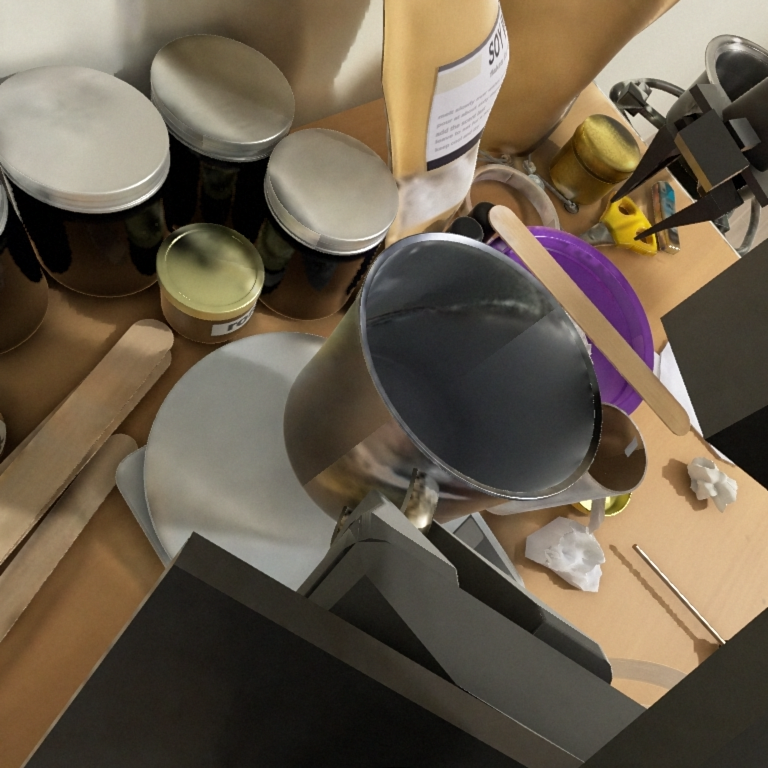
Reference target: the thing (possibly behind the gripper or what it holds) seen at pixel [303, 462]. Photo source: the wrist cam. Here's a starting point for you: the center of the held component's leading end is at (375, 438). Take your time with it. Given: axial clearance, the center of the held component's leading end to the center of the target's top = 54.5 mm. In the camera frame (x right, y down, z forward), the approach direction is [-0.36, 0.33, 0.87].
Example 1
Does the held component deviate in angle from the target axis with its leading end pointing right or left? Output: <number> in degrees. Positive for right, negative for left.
-7.1
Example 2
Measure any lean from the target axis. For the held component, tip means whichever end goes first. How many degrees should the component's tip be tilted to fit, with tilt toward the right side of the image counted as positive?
7.1°
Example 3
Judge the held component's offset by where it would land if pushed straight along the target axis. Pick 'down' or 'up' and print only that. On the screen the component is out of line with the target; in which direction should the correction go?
down
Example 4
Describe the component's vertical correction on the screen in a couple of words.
Move it down
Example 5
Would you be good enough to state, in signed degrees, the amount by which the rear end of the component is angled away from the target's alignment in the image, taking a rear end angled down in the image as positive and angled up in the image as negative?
-6.6°
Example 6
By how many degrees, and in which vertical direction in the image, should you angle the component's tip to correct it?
6.6° up
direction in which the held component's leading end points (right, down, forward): [-0.47, 0.42, 0.78]
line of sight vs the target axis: 16.6 degrees
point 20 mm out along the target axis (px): (311, 454)
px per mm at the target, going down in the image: 1.8
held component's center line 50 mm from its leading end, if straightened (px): (420, 407)
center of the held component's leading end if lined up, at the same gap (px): (329, 438)
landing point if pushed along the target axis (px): (342, 461)
